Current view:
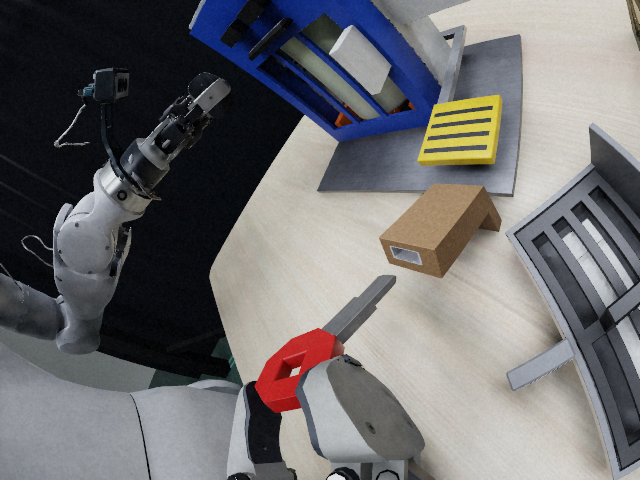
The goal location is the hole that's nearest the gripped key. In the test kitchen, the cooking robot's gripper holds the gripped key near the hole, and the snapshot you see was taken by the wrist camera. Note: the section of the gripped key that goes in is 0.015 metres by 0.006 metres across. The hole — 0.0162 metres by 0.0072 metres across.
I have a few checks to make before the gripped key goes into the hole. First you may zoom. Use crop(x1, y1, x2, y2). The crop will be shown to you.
crop(300, 230, 440, 370)
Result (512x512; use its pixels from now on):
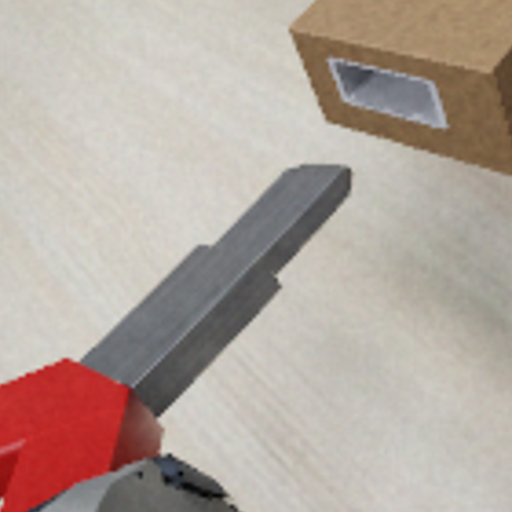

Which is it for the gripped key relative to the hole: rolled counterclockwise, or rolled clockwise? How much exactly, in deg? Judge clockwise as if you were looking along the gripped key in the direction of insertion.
counterclockwise, 16°

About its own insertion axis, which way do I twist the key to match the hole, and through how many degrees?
Clockwise, through 16 degrees.

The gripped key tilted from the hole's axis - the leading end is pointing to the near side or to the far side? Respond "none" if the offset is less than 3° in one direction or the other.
none

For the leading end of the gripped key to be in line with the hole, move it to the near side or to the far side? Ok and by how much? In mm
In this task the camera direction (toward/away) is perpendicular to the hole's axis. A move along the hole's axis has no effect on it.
near side, 14.8 mm

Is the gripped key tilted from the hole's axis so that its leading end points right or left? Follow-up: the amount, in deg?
left, 1°

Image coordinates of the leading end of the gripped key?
(330, 167)

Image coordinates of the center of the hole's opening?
(386, 92)

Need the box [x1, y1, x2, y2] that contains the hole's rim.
[332, 60, 441, 125]

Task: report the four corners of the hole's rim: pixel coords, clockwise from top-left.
(332, 60), (428, 82), (441, 125), (348, 100)

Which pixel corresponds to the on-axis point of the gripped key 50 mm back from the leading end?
(78, 426)

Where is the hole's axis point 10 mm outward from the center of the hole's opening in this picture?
(340, 141)

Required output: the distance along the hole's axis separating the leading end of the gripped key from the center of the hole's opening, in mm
6.1 mm

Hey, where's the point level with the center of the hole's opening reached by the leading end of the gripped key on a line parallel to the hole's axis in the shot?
(355, 140)

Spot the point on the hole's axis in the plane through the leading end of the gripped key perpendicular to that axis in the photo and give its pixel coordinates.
(358, 121)
